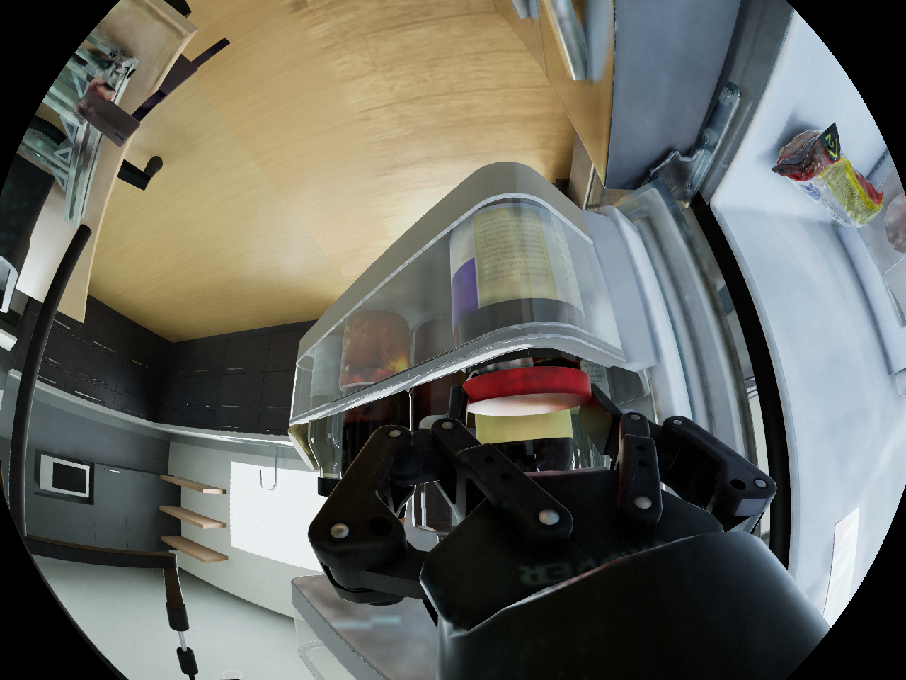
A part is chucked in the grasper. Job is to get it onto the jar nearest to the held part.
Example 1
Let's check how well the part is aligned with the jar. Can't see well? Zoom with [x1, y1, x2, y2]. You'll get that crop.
[420, 300, 600, 480]
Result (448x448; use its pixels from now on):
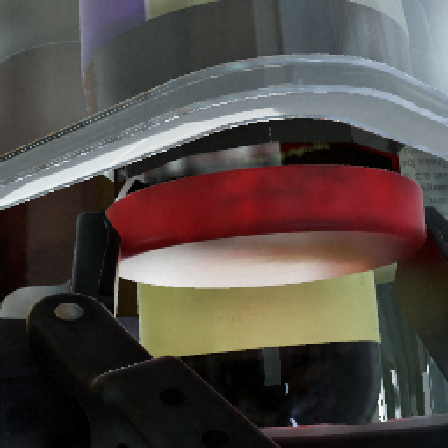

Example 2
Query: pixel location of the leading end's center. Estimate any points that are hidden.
(263, 210)

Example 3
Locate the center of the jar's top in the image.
(260, 191)

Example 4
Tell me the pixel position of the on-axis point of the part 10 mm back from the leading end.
(266, 259)

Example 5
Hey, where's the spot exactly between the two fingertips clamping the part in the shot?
(254, 246)

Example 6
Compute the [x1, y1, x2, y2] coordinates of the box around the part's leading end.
[103, 163, 421, 243]

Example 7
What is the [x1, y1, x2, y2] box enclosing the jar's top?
[115, 144, 402, 224]

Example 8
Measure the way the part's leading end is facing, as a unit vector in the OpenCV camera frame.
[-0.01, -0.93, 0.37]

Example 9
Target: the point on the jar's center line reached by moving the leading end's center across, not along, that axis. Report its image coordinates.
(261, 206)

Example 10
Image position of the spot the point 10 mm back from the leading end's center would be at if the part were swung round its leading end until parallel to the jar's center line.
(267, 259)

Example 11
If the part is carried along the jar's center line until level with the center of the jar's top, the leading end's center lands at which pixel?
(262, 195)

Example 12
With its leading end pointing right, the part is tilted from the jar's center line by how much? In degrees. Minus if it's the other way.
1

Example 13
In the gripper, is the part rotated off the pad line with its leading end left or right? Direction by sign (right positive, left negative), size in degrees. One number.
0

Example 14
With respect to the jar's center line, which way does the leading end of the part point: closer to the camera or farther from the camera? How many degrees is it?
0°
